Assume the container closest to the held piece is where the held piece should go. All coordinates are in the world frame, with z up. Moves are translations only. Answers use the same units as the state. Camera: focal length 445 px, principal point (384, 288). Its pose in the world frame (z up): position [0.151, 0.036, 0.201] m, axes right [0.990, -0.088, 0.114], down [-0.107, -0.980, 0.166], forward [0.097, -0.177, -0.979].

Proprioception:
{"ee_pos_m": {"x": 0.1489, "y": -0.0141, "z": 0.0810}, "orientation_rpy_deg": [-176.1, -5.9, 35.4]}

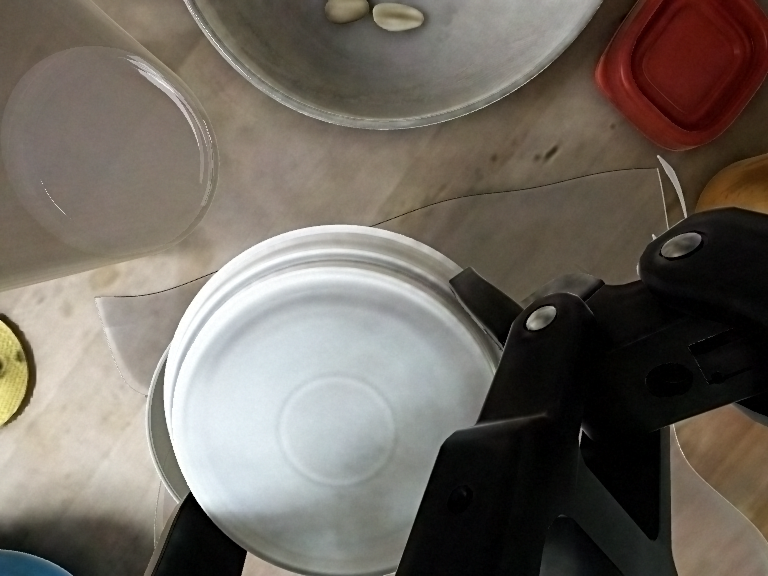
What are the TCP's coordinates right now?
{"x": 0.1489, "y": -0.0141, "z": 0.0810}

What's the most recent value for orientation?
[-176.1, -5.9, 35.4]

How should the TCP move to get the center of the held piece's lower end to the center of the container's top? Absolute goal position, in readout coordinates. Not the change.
{"x": 0.1348, "y": -0.0261, "z": 0.0623}
